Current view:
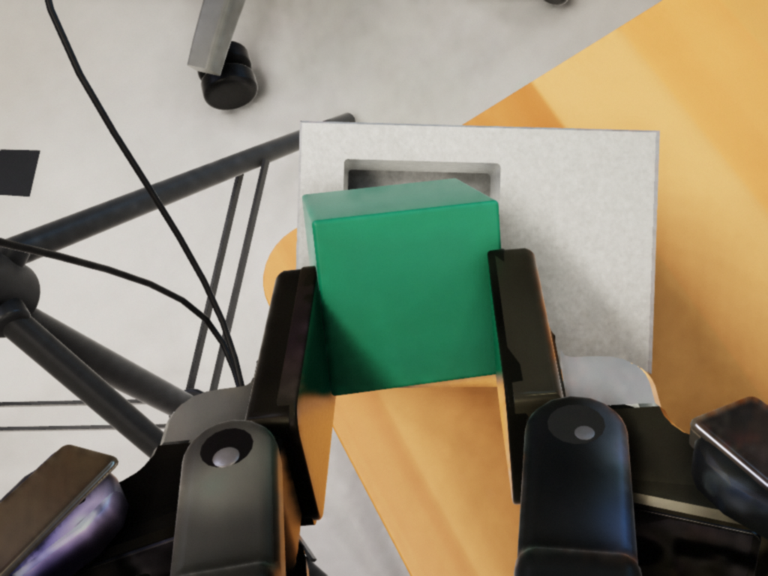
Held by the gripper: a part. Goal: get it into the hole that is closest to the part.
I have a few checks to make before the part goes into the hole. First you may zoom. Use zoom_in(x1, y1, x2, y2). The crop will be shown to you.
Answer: zoom_in(200, 110, 540, 450)
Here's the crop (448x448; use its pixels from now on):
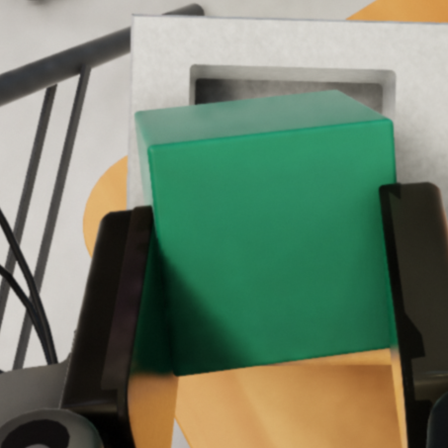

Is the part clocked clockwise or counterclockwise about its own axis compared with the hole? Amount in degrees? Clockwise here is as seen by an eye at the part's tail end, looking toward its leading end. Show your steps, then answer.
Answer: Across its leading end, its midline runs from (144, 210) to (346, 187)
Matched to the hole, that would run from (144, 197) to (346, 200)
So it's rolled about 8° counterclockwise
Answer: Counterclockwise, 8 deg

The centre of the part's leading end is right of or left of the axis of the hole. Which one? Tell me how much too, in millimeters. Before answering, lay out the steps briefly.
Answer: Leading end at (246, 198), hole at (290, 168)
Gap along the axis ≈ 5.5 mm
Pushed straight in, it lands at (246, 199)
Its miss has a component of 43.7 px left
Scale that way ≈ 6.67 px/mm
Offset = 43.7 / 6.67 = 6.6 mm
Answer: Left, 6.6 mm

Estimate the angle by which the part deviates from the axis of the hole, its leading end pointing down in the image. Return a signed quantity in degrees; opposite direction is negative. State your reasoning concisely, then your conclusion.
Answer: Leading end at (246, 198)
20 mm back along its center line: (268, 231)
If it were straight, that would be at (245, 196)
The difference has a component of 34.6 px down in the image
At about 7.79 px/mm, that's 34.6 / 7.79 = 4.4 mm
Its tail end leans asin(4.4 / 20) = 13° that way, so its leading end points up in the image
Answer: -13

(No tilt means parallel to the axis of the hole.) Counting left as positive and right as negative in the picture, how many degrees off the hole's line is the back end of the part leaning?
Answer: -8°

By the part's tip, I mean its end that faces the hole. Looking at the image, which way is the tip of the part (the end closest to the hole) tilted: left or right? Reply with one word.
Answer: left

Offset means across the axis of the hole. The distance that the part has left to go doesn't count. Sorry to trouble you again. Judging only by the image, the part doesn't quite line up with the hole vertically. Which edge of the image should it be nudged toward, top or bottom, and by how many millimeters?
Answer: Top, 4.6 mm

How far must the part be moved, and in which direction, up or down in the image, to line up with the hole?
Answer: 4.6 mm up

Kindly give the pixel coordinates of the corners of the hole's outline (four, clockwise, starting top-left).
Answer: (189, 64), (397, 69), (390, 272), (184, 266)

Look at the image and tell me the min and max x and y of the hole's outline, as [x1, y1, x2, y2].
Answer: [184, 64, 397, 272]

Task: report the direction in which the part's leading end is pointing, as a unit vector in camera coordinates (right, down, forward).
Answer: [-0.14, -0.24, 0.96]

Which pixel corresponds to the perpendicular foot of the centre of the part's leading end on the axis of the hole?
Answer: (291, 167)

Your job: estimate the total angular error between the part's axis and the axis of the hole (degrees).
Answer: 15 deg
